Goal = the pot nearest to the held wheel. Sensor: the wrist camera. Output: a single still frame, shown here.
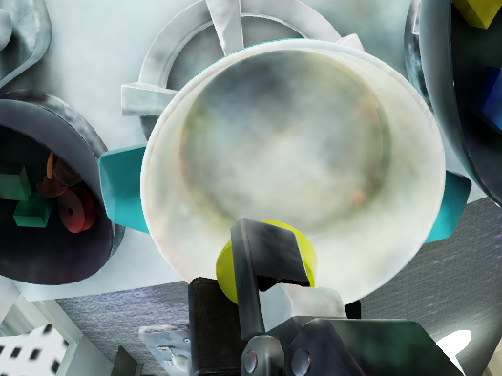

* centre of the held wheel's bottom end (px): [271, 260]
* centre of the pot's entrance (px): [301, 211]
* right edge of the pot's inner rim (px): [440, 187]
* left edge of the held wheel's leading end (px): [228, 259]
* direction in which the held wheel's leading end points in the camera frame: [0.23, -0.36, 0.90]
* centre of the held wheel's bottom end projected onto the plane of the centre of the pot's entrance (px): [270, 251]

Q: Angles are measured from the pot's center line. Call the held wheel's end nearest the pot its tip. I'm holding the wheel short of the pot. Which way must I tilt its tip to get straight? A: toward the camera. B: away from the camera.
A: A

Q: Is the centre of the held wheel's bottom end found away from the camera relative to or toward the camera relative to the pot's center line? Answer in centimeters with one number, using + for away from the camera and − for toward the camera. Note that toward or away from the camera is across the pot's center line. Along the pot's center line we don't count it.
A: 1.7

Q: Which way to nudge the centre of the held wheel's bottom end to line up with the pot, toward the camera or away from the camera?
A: toward

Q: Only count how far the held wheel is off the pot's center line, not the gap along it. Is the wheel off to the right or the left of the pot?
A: It's off to the left.

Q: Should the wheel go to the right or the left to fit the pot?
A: It should go to the right.

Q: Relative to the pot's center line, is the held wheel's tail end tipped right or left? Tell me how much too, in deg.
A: left, 15°

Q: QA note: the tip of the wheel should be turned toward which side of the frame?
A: Left
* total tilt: 16°
